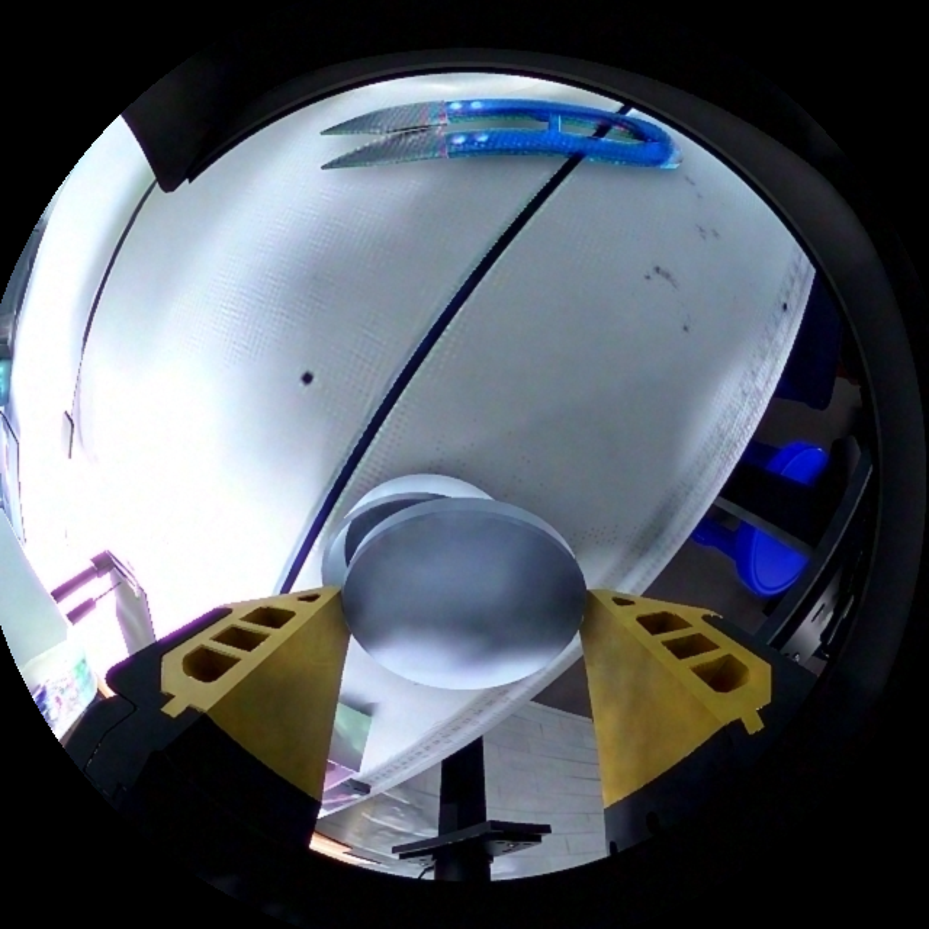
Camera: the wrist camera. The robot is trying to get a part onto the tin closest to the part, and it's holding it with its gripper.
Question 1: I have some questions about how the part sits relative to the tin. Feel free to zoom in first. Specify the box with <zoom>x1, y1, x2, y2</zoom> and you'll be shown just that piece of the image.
<zoom>270, 350, 690, 770</zoom>
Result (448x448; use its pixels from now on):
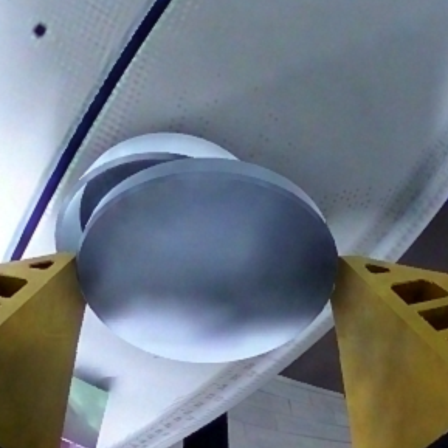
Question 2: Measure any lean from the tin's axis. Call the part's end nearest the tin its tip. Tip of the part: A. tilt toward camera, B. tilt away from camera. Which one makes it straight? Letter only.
B
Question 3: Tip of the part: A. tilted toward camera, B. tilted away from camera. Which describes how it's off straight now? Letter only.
A
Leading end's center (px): [206, 271]
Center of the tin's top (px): [163, 260]
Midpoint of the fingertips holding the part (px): [206, 273]
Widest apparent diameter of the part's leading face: 248 px
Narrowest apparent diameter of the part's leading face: 187 px
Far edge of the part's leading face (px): [195, 344]
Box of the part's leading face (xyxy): [82, 157, 330, 345]
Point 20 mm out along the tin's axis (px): [154, 307]
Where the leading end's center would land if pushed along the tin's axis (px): [206, 262]
